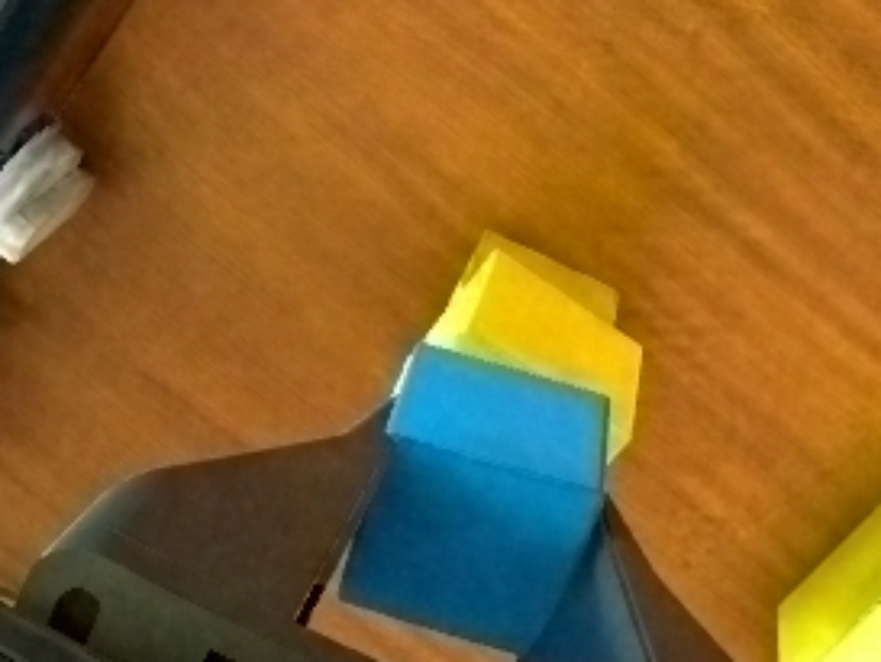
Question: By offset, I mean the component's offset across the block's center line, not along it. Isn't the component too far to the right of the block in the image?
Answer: No
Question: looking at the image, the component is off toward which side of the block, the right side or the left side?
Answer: the left side
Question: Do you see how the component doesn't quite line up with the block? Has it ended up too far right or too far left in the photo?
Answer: It's ended up too far left.
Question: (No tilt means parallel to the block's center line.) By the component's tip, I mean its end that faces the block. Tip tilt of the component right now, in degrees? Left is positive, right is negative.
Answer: +2°
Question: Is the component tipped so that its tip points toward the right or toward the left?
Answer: Its tip points toward the left.
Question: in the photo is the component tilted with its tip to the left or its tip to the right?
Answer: left
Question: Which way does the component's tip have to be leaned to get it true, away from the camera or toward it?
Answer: Toward
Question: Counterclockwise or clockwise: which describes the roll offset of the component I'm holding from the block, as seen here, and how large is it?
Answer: Counterclockwise, 19°.
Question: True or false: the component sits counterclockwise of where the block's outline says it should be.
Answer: True.
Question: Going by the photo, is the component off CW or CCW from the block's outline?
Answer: It's off 19° CCW.
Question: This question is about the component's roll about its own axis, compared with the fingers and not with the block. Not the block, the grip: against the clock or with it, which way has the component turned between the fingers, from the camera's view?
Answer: against
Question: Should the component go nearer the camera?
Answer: No
